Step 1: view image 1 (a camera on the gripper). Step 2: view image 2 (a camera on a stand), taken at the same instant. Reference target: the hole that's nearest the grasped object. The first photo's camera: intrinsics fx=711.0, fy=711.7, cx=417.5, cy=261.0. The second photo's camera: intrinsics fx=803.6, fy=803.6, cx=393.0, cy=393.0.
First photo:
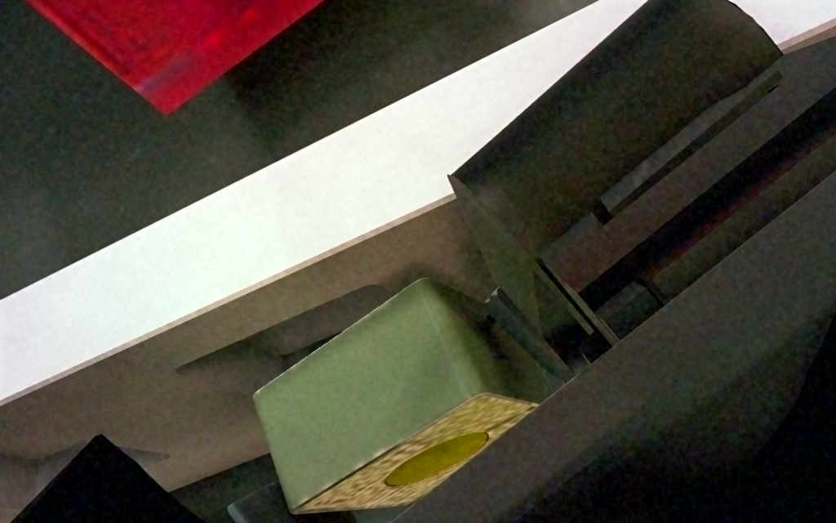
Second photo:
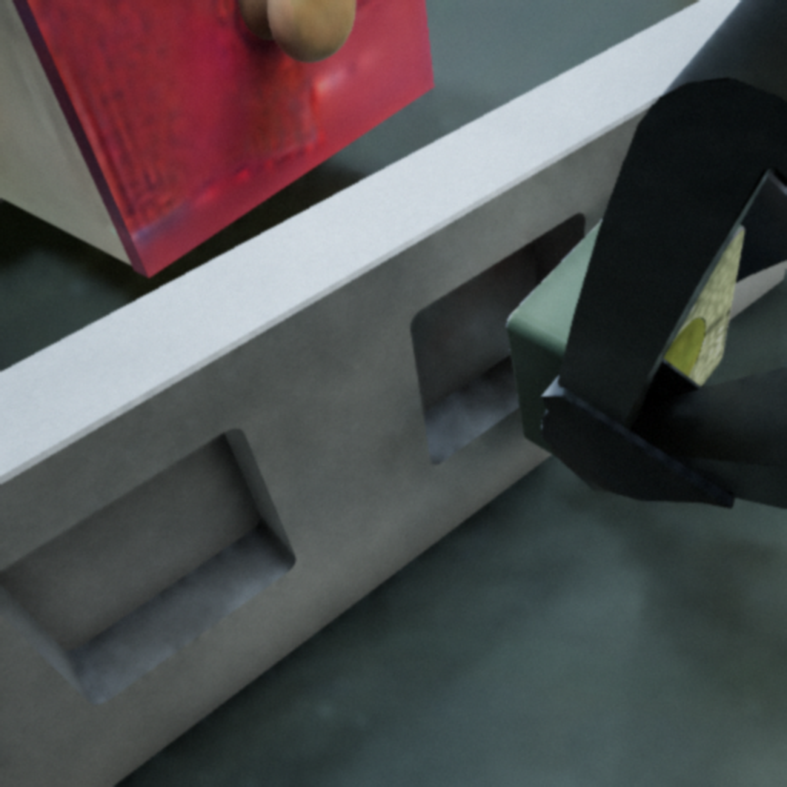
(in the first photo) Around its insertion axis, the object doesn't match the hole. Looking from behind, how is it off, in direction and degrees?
Counter-clockwise by 8°

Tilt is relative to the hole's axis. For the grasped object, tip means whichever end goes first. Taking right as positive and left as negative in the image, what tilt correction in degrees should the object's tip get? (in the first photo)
8°

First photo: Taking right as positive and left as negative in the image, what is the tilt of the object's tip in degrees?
-8°

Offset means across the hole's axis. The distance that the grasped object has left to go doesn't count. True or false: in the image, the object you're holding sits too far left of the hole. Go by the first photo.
False

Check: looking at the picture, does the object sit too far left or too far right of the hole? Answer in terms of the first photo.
Too far right

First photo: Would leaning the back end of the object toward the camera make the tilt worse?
Yes

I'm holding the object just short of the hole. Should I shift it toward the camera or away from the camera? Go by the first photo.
I should shift it away from the camera.
